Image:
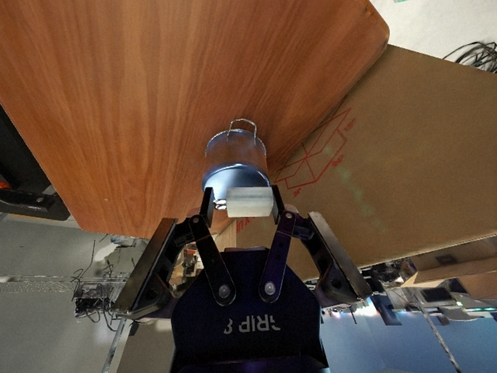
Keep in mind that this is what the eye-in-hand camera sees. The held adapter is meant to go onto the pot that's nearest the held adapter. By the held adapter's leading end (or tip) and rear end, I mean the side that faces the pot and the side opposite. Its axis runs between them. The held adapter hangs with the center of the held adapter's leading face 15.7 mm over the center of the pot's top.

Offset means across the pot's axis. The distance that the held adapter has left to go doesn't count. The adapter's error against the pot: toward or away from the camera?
Toward
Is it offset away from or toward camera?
Toward
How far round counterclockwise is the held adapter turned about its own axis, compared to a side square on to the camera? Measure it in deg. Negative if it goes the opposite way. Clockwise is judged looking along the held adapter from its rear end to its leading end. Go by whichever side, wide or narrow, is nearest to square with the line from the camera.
-4
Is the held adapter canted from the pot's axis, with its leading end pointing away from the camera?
No
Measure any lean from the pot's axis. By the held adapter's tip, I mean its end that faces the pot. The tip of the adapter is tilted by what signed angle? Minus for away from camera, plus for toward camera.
+6°
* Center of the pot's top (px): [236, 191]
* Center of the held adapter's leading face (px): [248, 193]
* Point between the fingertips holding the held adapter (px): [241, 188]
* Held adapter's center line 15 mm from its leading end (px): [249, 205]
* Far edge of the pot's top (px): [238, 208]
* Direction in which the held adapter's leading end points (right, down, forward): [-0.04, -0.83, 0.55]
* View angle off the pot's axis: 52°
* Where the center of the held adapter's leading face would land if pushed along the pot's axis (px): [247, 183]
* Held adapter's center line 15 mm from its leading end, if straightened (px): [249, 204]
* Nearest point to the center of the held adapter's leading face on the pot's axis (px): [237, 201]
